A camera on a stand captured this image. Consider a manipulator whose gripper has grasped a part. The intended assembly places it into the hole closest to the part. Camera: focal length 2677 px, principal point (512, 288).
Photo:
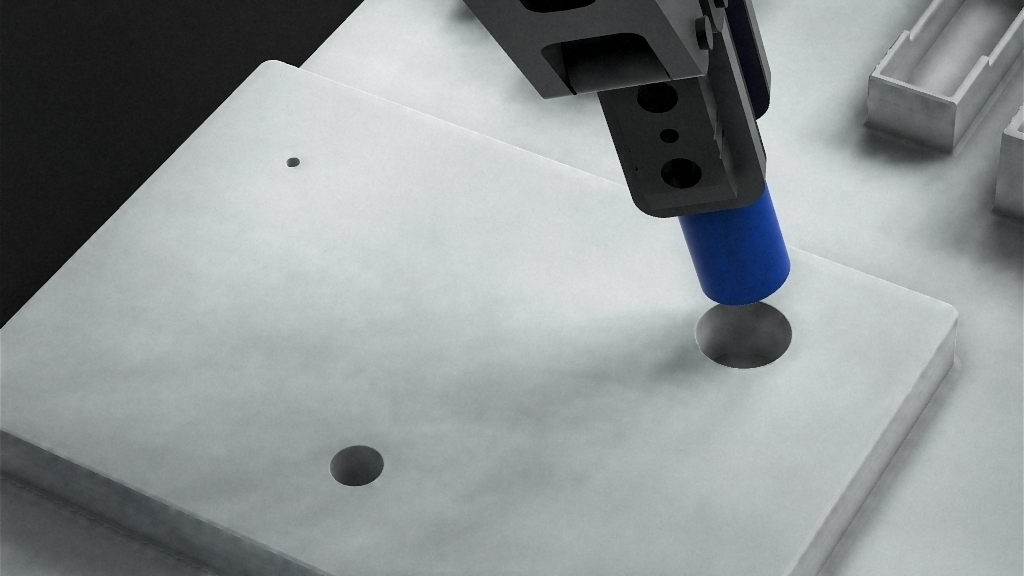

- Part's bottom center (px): (745, 274)
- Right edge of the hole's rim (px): (791, 333)
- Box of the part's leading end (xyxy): [701, 243, 790, 307]
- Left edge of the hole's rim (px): (695, 332)
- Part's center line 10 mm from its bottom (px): (732, 233)
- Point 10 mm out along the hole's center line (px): (744, 293)
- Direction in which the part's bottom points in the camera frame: [0.28, 0.71, 0.65]
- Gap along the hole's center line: 11.7 mm
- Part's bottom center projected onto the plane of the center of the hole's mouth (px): (744, 321)

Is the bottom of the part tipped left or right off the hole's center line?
Right

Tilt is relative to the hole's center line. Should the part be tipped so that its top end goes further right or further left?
right

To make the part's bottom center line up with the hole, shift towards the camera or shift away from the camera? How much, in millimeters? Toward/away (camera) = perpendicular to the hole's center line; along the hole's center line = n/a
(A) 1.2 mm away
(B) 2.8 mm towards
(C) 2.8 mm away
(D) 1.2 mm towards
B
